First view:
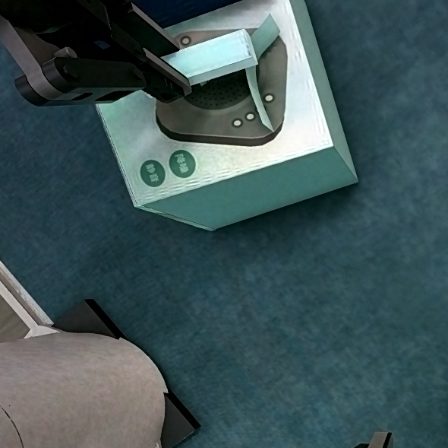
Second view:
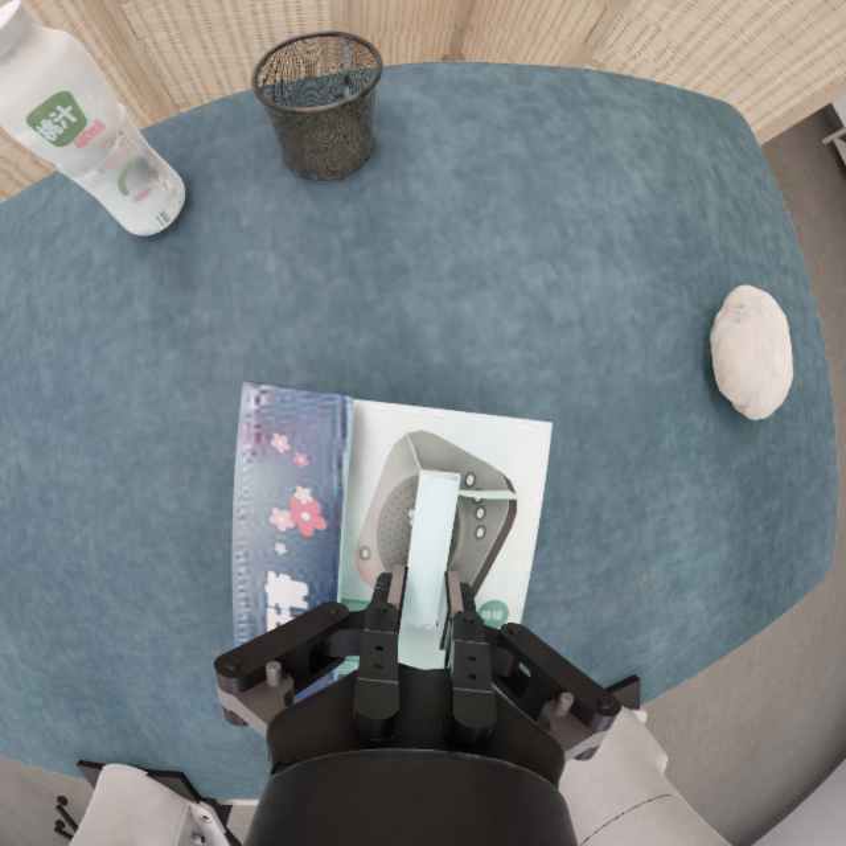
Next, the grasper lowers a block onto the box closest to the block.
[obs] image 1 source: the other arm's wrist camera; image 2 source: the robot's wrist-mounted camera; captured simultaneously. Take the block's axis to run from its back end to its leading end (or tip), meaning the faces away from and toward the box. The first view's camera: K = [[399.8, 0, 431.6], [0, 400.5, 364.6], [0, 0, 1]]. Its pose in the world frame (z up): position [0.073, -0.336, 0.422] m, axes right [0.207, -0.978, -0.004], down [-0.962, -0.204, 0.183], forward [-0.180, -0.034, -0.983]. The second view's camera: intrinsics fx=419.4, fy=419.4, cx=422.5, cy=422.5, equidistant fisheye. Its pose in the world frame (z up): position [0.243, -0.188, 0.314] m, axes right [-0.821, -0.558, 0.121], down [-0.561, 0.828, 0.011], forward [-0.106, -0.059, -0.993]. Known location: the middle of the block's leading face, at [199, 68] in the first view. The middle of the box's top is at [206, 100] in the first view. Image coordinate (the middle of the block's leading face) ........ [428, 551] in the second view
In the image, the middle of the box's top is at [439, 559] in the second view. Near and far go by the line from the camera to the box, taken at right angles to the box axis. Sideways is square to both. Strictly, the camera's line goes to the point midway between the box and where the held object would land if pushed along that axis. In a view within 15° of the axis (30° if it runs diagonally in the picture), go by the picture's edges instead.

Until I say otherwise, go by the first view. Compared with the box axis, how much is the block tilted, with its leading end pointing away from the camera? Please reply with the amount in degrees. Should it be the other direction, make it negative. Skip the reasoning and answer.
-6
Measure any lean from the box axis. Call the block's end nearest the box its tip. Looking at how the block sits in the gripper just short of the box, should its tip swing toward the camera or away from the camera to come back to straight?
Its tip should swing 6° away from the camera.
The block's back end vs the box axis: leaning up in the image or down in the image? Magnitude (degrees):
up, 2 degrees
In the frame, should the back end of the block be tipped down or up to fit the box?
down
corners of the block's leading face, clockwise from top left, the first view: [142, 72], [250, 36], [258, 64], [150, 99]
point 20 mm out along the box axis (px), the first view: [189, 86]
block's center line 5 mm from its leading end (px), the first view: [194, 63]
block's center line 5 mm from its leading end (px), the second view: [428, 554]
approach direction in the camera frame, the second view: [-0.12, -0.01, 0.99]
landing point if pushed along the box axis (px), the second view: [424, 540]
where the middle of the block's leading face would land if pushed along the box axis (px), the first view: [214, 82]
